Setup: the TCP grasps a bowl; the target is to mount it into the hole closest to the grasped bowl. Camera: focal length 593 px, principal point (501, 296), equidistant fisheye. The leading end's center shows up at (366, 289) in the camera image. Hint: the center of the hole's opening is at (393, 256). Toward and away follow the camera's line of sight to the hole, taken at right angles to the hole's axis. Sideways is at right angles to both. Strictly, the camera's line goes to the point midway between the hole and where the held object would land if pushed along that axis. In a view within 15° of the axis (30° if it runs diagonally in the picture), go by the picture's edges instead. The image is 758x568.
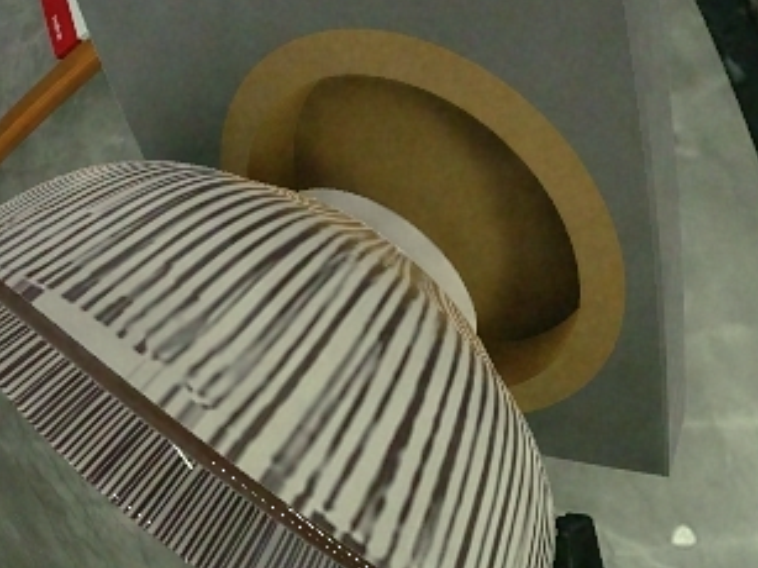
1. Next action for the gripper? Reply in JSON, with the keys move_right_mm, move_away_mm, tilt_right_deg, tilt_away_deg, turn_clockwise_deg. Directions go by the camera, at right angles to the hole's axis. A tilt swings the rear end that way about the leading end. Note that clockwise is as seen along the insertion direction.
{"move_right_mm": -0.1, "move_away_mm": -7.6, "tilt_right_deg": -2, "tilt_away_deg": -1, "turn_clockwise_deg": 0}
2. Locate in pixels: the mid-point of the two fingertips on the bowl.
(527, 566)
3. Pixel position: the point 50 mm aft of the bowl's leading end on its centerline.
(219, 491)
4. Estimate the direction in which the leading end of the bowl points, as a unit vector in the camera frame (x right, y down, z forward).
[0.37, -0.66, 0.66]
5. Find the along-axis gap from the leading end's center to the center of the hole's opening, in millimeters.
5 mm
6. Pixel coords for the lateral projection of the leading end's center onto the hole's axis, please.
(381, 271)
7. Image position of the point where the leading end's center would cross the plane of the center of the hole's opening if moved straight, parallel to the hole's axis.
(378, 275)
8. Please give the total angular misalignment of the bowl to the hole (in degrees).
2.4°
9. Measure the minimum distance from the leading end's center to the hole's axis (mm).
8 mm
